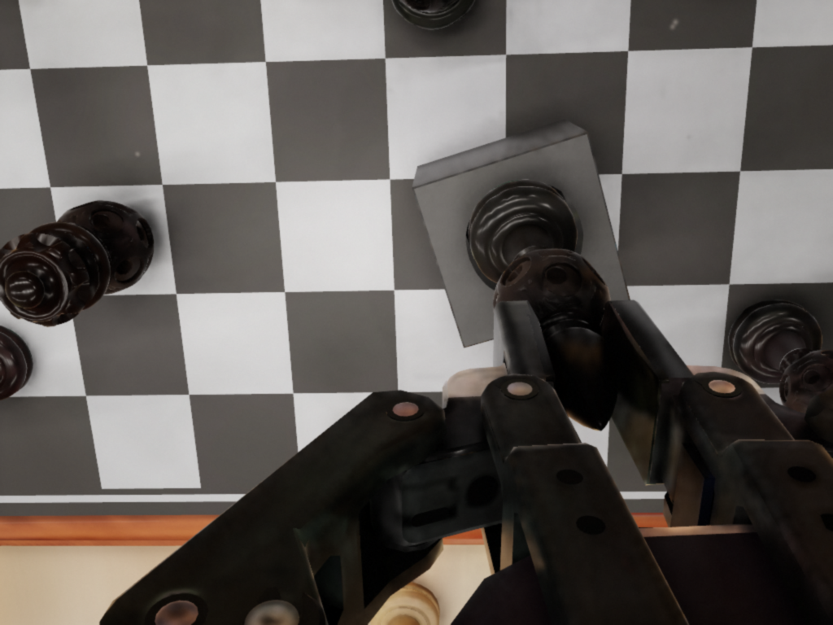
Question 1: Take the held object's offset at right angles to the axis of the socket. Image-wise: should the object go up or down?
Down
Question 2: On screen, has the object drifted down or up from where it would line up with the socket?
Up
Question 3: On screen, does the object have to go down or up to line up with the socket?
Down
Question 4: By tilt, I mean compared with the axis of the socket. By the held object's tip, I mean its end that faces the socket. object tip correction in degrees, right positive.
4.5
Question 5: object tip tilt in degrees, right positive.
-4.5
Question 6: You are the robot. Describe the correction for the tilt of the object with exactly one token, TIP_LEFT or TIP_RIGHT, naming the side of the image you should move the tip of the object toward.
TIP_RIGHT
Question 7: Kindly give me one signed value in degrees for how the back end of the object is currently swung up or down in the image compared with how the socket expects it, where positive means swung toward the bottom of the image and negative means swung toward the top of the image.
+11.9°
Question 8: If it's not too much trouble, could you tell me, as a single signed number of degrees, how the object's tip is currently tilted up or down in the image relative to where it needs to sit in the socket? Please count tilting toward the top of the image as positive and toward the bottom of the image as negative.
+11.9°
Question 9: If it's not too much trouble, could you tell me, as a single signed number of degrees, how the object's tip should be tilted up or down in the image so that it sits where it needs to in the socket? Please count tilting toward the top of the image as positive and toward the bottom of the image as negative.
-11.9°
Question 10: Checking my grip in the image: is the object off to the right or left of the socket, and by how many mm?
Left, 3 mm
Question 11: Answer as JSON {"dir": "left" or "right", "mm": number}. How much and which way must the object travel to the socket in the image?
{"dir": "right", "mm": 3}
